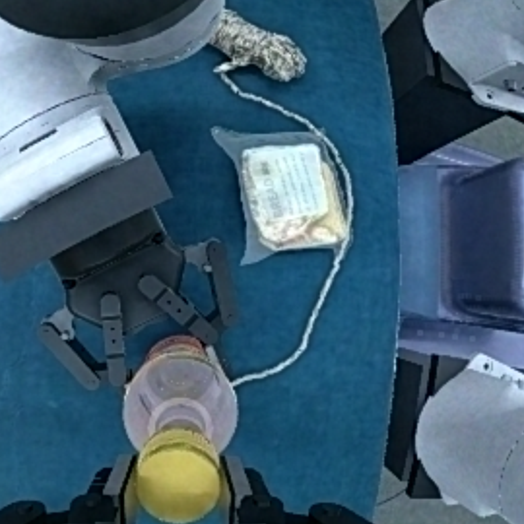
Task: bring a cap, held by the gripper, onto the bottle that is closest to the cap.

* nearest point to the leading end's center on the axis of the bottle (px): (179, 470)

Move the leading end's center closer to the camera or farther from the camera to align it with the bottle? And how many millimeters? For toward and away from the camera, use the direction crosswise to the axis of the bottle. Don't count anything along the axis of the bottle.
farther, 2 mm

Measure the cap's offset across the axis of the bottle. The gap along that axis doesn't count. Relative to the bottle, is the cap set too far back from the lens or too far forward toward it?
Too far forward toward the lens, 2 mm.
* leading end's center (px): (178, 464)
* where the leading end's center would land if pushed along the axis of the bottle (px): (179, 436)

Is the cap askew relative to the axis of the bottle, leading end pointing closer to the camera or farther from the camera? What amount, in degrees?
0°
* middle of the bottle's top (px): (180, 441)
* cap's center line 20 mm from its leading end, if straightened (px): (178, 486)

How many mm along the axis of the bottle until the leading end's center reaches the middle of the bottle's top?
Unclear from this far: roughly 26 to 47 mm. A closer look would help.
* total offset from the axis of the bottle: 2 mm
